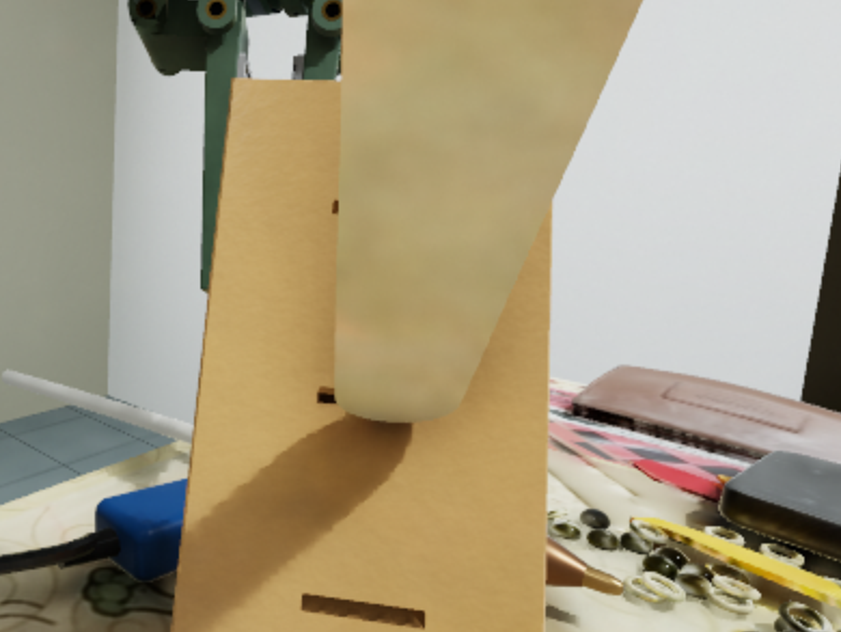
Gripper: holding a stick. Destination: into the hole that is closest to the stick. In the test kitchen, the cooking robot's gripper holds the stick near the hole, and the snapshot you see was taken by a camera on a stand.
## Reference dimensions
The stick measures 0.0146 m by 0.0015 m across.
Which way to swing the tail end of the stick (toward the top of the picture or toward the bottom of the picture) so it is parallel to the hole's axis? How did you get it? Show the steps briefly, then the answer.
Leading end at (391, 416)
50 mm back along its center line: (453, 130)
If it were straight, that would be at (535, 378)
The difference has a component of 264.2 px toward the top of the picture
At about 16.31 px/mm, that's 264.2 / 16.31 = 16.2 mm
Its tail end leans asin(16.2 / 50) = 19° that way, so its leading end points toward the bottom of the picture
Answer: Down
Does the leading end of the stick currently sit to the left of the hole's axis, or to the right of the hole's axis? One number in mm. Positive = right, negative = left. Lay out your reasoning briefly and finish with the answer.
Leading end at (391, 416), hole at (375, 400)
Gap along the axis ≈ 0.2 mm
Pushed straight in, it lands at (391, 416)
Its miss has a component of 14.5 px right
Scale that way ≈ 7.79 px/mm
Offset = 14.5 / 7.79 = 1.9 mm
Answer: 1.9
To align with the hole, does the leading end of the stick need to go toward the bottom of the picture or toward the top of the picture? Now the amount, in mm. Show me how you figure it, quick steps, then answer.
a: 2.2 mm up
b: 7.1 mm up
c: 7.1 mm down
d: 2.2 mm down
Leading end at (391, 416), hole at (375, 400)
Gap along the axis ≈ 0.2 mm
Pushed straight in, it lands at (391, 416)
Its miss has a component of 16.8 px toward the bottom of the picture
Scale that way ≈ 7.64 px/mm
Offset = 16.8 / 7.64 = 2.2 mm
Answer: a
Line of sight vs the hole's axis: 8 degrees
